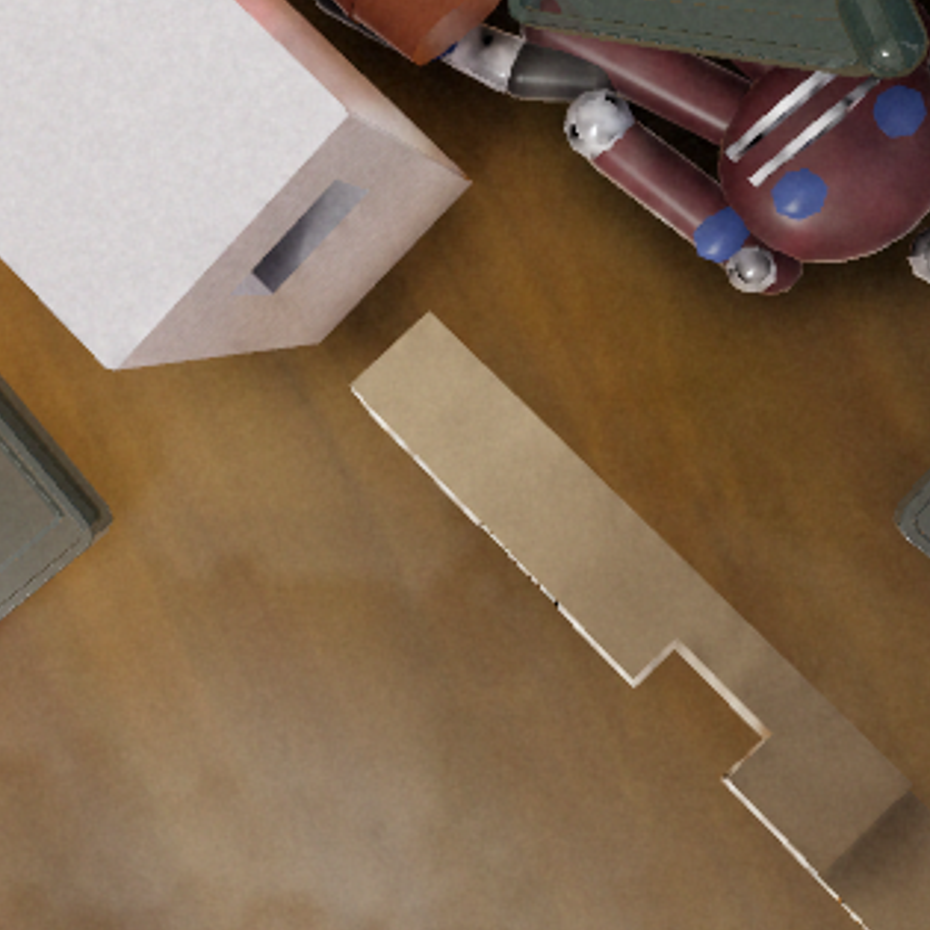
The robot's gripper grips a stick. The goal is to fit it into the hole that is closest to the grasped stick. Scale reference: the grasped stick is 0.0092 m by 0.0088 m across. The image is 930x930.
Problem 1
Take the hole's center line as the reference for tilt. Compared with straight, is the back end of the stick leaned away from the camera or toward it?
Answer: Toward the camera

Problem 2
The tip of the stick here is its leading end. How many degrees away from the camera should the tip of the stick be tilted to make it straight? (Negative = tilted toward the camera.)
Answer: -13°

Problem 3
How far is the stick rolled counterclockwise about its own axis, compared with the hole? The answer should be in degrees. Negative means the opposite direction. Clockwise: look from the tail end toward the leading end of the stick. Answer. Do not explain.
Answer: -15

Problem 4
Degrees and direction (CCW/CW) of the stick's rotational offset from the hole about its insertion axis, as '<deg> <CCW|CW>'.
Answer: 15 CW

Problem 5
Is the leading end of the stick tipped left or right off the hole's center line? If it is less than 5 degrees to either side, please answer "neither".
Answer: neither

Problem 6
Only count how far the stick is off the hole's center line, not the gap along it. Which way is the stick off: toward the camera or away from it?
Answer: Toward the camera, 6.1 mm.

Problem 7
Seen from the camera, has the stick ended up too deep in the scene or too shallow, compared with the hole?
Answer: Too shallow
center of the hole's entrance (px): (302, 240)
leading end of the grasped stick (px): (398, 363)
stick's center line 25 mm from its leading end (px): (605, 573)
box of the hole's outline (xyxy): [229, 178, 369, 294]
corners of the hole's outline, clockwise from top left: (335, 178), (369, 190), (273, 294), (229, 294)
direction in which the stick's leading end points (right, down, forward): [-0.65, -0.67, 0.36]
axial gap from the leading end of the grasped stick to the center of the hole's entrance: 15.1 mm
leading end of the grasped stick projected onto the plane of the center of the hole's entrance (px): (278, 242)
